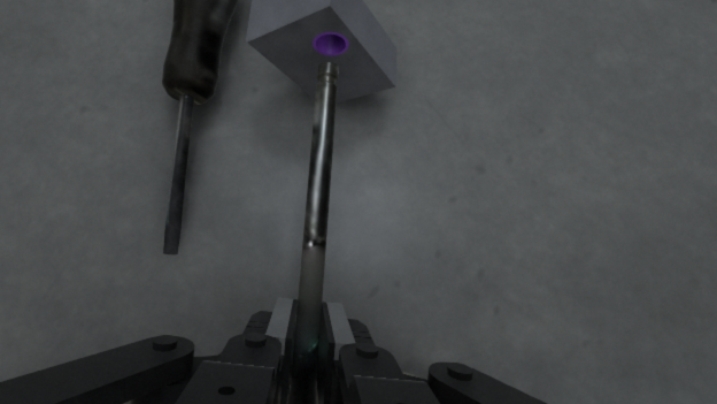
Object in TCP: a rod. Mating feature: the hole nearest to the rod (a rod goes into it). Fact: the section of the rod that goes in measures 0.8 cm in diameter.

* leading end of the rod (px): [328, 66]
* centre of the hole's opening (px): [330, 44]
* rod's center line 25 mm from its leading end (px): [323, 127]
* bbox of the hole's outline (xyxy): [315, 34, 345, 53]
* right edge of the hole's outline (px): [345, 45]
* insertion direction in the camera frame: [0.09, -0.94, 0.33]
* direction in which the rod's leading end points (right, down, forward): [0.09, -0.96, 0.26]
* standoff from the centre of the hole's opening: 10.0 mm
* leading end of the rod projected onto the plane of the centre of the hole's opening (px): [330, 45]
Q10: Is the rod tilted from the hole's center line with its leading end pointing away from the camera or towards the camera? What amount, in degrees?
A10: 4° towards
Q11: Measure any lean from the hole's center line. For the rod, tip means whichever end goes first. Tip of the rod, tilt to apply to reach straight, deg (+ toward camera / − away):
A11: -4°
